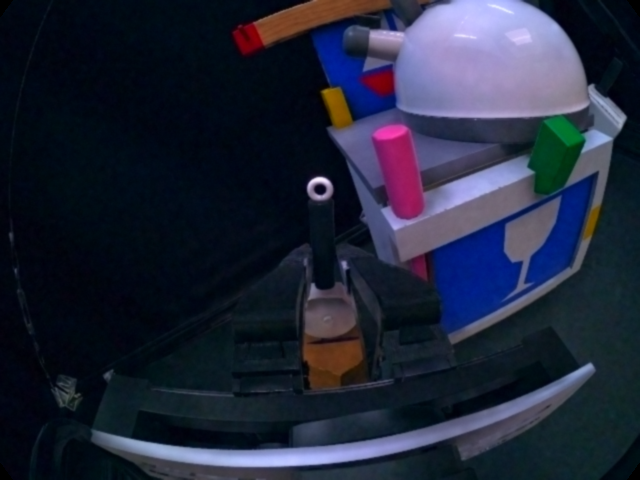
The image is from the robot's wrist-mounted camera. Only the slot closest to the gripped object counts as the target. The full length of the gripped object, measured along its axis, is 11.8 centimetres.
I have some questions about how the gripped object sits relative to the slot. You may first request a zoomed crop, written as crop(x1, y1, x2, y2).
crop(250, 190, 470, 410)
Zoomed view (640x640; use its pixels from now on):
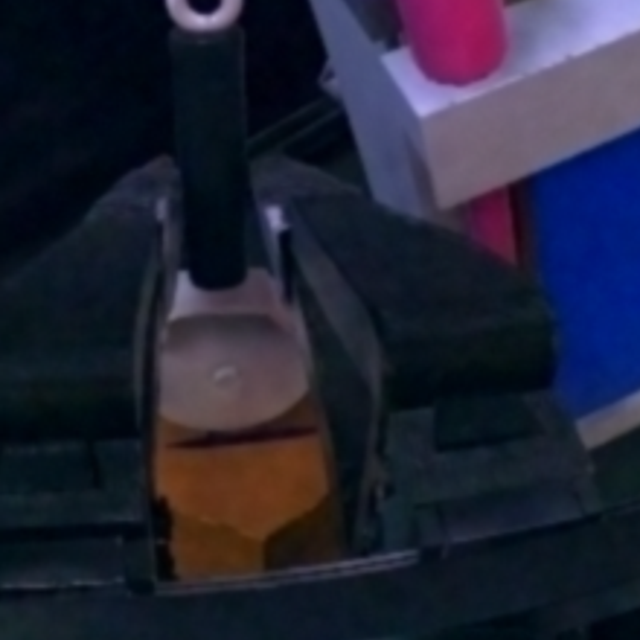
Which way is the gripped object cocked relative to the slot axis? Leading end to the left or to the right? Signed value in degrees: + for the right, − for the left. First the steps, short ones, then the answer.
Leading end at [229, 428]
50 mm back along its center line: [224, 280]
If it were straight, that would be at [220, 276]
The difference has a component of 3.3 px to the right
At about 4.76 px/mm, that's 3.3 / 4.76 = 0.7 mm
Its rear end leans asin(0.7 / 50) = 1° that way, so its leading end points to the left
Final answer: -1
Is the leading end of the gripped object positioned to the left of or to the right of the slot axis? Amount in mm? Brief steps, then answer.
Leading end at [229, 428], slot at [247, 438]
Gap along the axis ≈ 2.4 mm
Pushed straight in, it lands at [230, 434]
Its miss has a component of 16.9 px to the left
Scale that way ≈ 3.96 px/mm
Offset = 16.9 / 3.96 = 4.3 mm
Final answer: 4.3 mm left
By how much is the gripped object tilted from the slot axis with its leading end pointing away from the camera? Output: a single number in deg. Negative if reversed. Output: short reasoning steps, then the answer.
Leading end at [229, 428]
50 mm back along its center line: [224, 280]
If it were straight, that would be at [220, 276]
The difference has a component of 3.6 px nearer to the camera
At about 2.99 px/mm, that's 3.6 / 2.99 = 1.2 mm
Its rear end leans asin(1.2 / 50) = 1° that way, so its leading end points further from the camera
Final answer: 1
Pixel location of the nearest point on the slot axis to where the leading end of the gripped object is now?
[247, 432]
